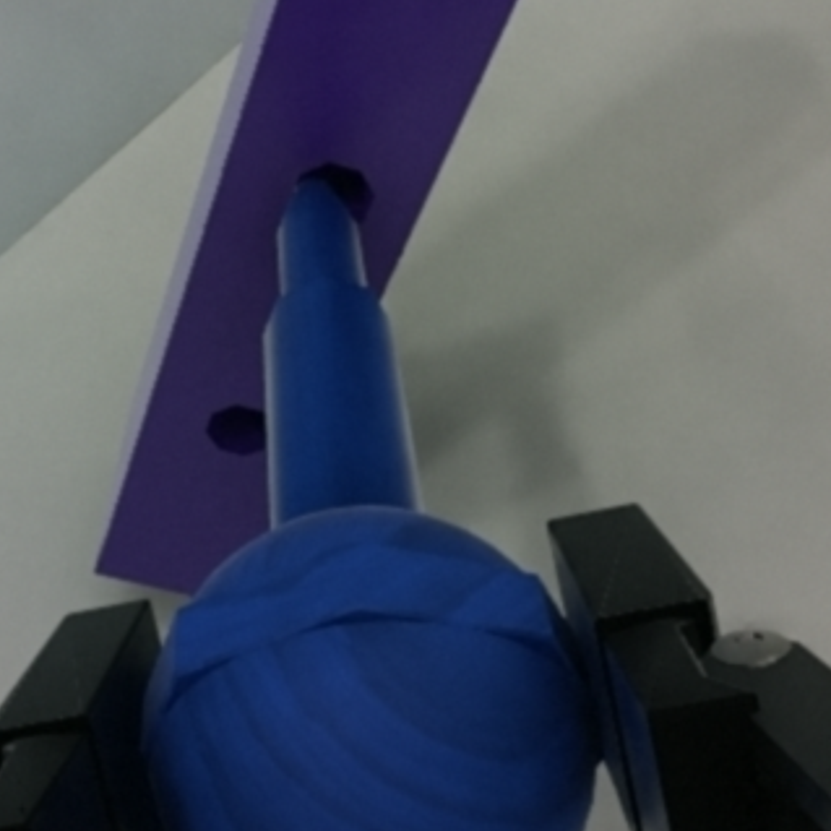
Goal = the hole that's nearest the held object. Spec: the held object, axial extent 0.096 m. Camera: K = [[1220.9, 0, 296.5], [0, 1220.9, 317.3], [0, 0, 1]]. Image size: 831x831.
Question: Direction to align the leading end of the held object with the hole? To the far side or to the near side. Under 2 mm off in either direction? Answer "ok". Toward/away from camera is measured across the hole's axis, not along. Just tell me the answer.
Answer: far side
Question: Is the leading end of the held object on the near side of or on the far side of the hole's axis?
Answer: near side
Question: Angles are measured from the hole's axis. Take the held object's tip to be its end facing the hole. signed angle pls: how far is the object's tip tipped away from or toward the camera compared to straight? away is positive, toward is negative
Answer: +2°
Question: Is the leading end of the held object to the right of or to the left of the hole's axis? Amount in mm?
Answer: 2.6 mm left
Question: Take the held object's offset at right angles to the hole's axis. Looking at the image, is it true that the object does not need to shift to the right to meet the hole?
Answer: No
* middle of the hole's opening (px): (332, 198)
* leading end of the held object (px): (313, 191)
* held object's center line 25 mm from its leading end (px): (325, 308)
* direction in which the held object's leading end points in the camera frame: [-0.04, -0.60, 0.80]
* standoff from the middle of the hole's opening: 4.4 mm
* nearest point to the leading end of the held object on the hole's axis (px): (331, 217)
